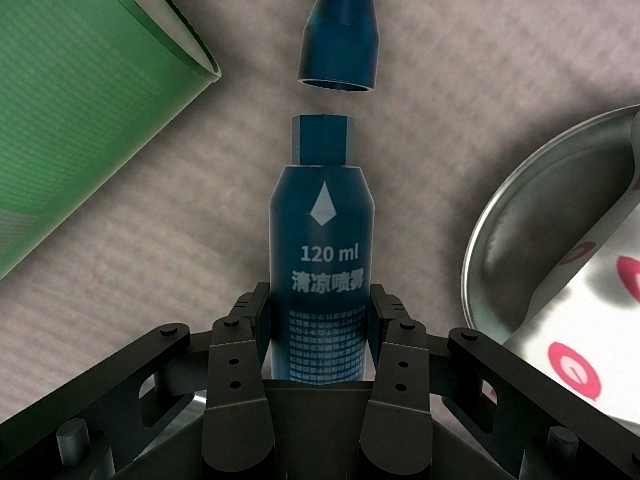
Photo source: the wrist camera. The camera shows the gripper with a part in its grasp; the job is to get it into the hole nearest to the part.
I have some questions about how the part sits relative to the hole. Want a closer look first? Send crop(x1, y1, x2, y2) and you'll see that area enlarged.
crop(190, 20, 490, 320)
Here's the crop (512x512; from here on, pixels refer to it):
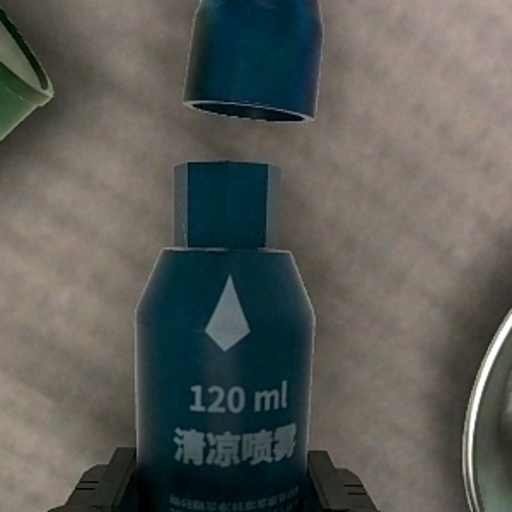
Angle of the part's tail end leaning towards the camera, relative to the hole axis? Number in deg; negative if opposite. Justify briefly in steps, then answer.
Leading end at (227, 167)
50 mm back along its center line: (223, 385)
If it were straight, that would be at (203, 378)
The difference has a component of 6.0 px towards the camera
At about 1.36 px/mm, that's 6.0 / 1.36 = 4.4 mm
Its tail end leans asin(4.4 / 50) = 5° that way, so its leading end points away from the camera
So: 5
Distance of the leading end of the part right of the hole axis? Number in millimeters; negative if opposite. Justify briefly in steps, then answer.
Leading end at (227, 167), hole at (248, 112)
Gap along the axis ≈ 11.7 mm
Pushed straight in, it lands at (234, 109)
Its miss has a component of 14.5 px left
Scale that way ≈ 4.62 px/mm
Offset = 14.5 / 4.62 = 3.1 mm
So: -3.1
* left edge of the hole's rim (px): (191, 105)
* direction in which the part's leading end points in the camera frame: [0.02, -0.97, -0.24]
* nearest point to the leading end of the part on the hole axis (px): (241, 169)
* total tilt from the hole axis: 8 deg
